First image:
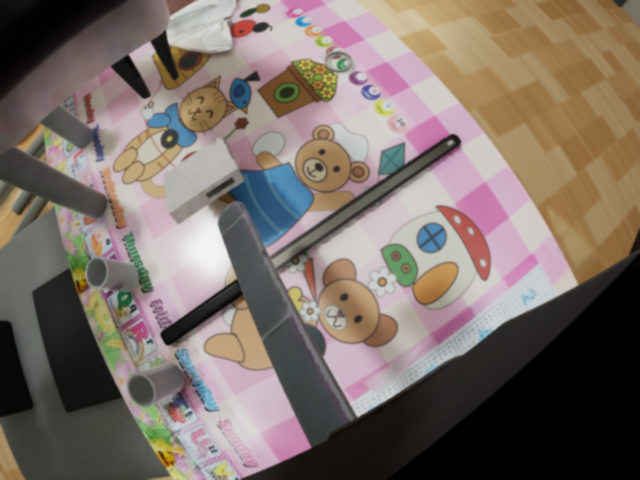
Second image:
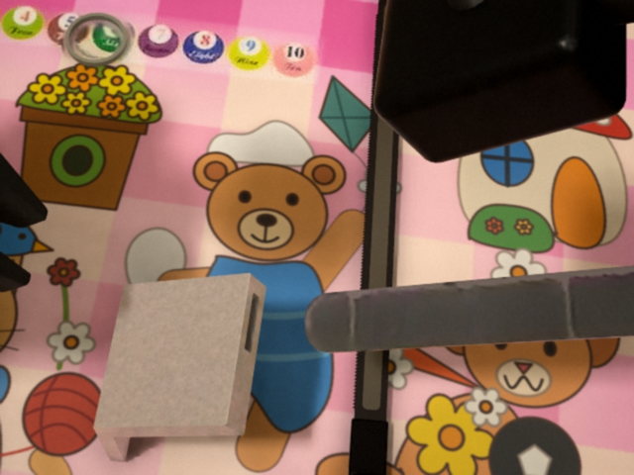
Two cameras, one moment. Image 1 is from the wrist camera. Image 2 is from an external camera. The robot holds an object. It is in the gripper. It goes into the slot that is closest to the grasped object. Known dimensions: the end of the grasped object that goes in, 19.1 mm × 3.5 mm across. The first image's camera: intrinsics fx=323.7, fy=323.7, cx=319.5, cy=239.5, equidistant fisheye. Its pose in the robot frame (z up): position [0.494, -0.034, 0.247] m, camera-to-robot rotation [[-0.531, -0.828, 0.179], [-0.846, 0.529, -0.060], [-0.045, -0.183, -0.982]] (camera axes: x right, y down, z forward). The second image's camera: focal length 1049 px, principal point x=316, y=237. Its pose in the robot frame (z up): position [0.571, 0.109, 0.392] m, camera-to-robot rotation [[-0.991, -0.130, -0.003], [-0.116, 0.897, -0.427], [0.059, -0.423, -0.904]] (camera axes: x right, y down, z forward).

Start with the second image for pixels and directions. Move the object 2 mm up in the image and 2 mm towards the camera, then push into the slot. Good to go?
Not yet. Twist the object 15 degrees clockwise, as seen from its tail end. Then make that move, and slide it straight in.
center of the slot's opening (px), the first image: x=220, y=187
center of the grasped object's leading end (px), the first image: x=228, y=208
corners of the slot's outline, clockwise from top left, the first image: x=205, y=194, x=232, y=176, x=235, y=181, x=208, y=198
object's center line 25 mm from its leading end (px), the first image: x=239, y=234
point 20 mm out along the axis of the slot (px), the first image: x=227, y=205
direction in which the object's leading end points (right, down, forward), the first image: [-0.44, -0.62, 0.65]
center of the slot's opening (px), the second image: x=252, y=322
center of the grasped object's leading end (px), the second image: x=306, y=323
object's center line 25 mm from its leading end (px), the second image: x=377, y=318
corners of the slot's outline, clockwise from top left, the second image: x=253, y=292, x=259, y=297, x=250, y=353, x=244, y=348
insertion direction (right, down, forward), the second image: [-0.89, 0.10, 0.44]
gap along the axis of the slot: 19 mm
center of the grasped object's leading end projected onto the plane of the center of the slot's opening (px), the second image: x=255, y=327
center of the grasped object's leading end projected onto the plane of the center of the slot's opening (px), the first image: x=221, y=191
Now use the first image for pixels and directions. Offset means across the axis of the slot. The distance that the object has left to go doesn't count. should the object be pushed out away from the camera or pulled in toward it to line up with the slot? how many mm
pulled in toward the camera, 3 mm
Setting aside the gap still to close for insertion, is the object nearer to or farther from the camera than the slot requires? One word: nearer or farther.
farther
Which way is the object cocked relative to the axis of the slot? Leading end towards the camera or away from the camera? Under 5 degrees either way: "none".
none
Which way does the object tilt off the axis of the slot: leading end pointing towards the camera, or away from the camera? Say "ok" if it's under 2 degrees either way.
ok
